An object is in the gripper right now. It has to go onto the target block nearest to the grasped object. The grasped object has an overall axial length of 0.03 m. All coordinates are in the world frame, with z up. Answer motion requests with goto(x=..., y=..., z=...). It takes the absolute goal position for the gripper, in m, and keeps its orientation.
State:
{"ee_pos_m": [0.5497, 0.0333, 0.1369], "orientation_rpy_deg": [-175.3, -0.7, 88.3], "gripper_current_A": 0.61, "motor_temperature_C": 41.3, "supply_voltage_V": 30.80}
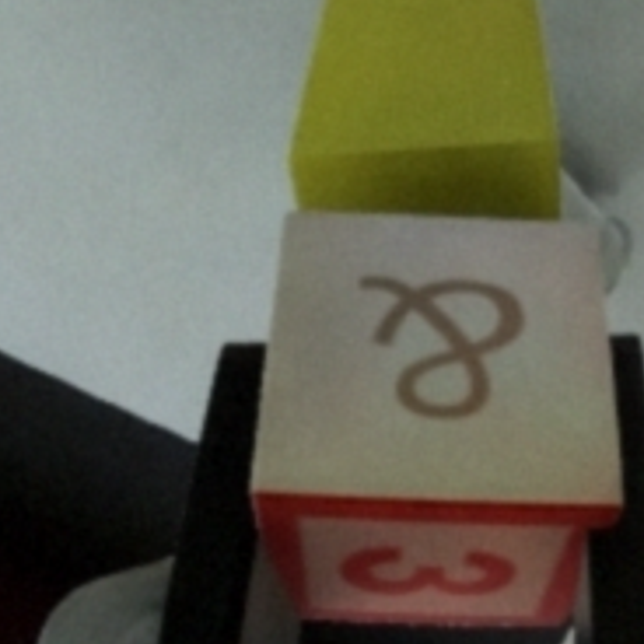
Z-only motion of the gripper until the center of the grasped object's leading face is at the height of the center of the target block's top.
goto(x=0.5497, y=0.0333, z=0.1289)
